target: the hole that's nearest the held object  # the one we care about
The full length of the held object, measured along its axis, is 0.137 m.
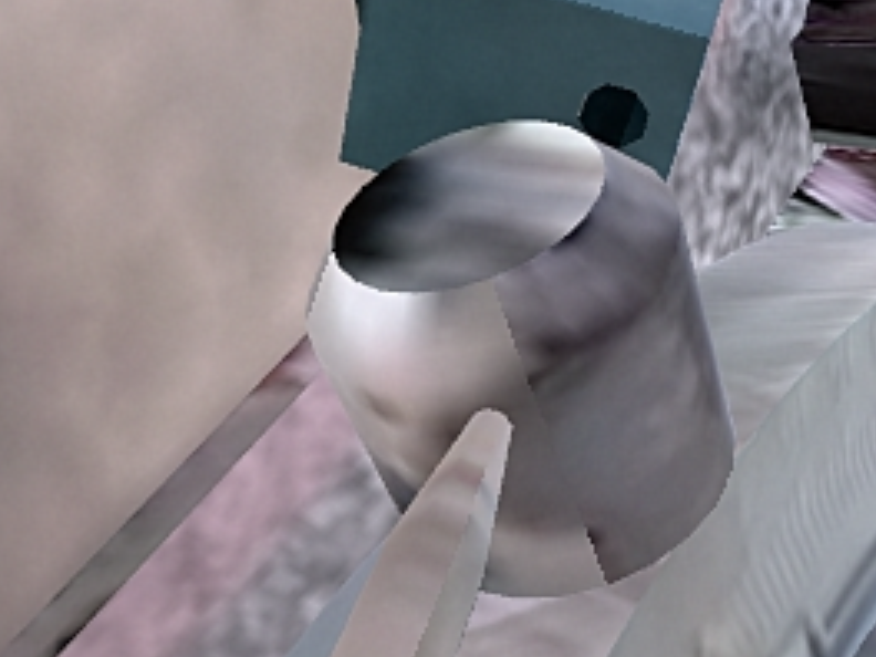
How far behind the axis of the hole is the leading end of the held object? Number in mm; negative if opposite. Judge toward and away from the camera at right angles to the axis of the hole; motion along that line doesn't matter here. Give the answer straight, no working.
-3
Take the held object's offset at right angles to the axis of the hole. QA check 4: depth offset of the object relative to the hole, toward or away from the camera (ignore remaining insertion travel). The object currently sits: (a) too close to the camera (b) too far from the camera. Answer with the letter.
a
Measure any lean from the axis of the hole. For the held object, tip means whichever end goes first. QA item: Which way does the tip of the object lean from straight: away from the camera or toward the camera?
The tip leans 4° away from the camera.
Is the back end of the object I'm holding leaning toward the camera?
Yes.
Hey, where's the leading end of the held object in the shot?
x=492, y=426
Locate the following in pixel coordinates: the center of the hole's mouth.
x=613, y=116
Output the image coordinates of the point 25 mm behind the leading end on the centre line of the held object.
x=416, y=606
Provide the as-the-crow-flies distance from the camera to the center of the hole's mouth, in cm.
19.6 cm
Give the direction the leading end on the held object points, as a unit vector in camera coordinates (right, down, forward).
[0.29, -0.41, 0.87]
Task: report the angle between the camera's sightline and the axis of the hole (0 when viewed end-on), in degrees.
29°
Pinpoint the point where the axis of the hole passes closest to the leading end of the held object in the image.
x=481, y=445
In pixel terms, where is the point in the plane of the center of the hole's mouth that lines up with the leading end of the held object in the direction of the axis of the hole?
x=621, y=100
